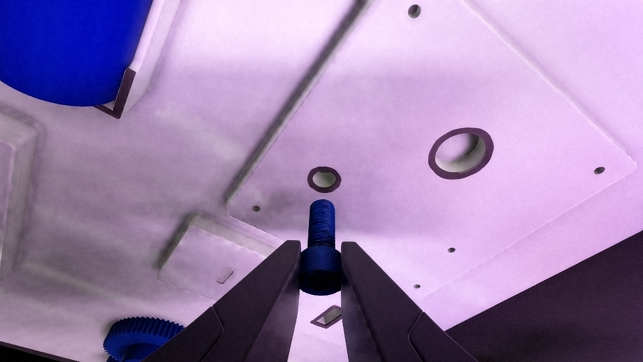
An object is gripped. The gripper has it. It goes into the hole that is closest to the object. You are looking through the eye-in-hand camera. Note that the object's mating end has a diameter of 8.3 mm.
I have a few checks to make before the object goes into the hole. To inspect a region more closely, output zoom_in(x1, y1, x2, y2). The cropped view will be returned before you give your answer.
zoom_in(220, 150, 400, 330)
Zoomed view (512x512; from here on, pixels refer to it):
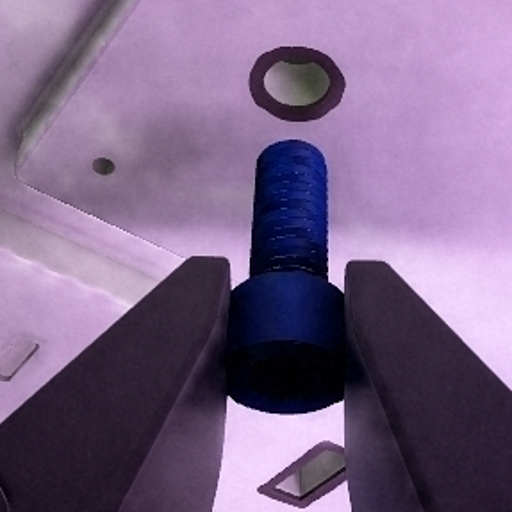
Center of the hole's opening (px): (296, 84)
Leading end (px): (291, 165)
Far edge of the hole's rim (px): (295, 110)
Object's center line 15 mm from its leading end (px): (288, 268)
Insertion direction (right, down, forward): [0.03, -0.63, 0.77]
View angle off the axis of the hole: 39°
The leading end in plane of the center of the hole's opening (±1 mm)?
No
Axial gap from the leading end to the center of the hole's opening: 18 mm
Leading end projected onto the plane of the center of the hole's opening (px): (296, 69)
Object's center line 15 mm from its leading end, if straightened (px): (287, 265)
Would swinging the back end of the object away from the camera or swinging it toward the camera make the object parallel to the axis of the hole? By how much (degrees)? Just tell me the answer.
2° toward
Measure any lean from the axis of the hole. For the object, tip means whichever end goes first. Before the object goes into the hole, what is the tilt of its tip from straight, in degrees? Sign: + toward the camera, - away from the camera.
+2°
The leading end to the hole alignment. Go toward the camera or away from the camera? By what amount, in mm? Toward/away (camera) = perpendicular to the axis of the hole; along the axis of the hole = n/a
3 mm away
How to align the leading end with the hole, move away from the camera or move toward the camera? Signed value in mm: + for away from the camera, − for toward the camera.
+3
